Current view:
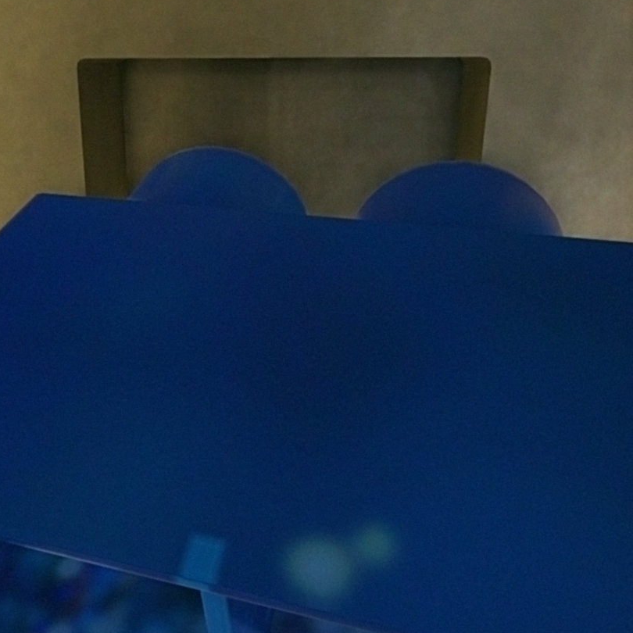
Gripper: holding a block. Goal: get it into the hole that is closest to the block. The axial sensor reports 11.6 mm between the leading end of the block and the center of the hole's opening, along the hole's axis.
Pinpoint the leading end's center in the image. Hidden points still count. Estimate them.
(330, 314)
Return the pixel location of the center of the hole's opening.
(270, 257)
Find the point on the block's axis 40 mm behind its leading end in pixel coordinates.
(279, 558)
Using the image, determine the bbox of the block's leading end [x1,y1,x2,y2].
[134, 137, 575, 462]
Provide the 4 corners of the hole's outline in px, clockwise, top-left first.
(76, 58), (492, 56), (451, 441), (100, 410)
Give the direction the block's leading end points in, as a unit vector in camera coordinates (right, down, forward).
[0.26, -0.56, 0.79]
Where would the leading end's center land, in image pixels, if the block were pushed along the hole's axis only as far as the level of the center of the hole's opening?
(331, 288)
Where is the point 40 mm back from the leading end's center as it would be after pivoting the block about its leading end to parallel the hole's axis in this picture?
(325, 475)
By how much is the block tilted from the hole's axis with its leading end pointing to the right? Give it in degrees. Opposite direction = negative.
3.8
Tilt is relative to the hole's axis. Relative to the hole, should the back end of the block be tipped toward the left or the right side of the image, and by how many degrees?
Toward the right side, 3.8 degrees
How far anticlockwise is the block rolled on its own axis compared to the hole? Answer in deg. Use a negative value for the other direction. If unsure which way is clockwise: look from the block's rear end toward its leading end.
-0.3
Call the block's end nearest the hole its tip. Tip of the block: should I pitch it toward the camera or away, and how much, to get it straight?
Away, 19.0°
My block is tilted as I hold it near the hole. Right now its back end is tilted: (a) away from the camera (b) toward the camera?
a
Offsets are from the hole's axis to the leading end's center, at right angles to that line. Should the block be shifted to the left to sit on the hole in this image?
Yes
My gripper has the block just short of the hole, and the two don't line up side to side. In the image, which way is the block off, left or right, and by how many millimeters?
Right, 11.4 mm
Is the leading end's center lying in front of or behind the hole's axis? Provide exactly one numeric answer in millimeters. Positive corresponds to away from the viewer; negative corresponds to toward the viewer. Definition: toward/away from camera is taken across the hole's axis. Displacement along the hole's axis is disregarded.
3.7
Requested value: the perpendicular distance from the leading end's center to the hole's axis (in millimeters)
12.0 mm
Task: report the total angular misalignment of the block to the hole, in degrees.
19.3 deg
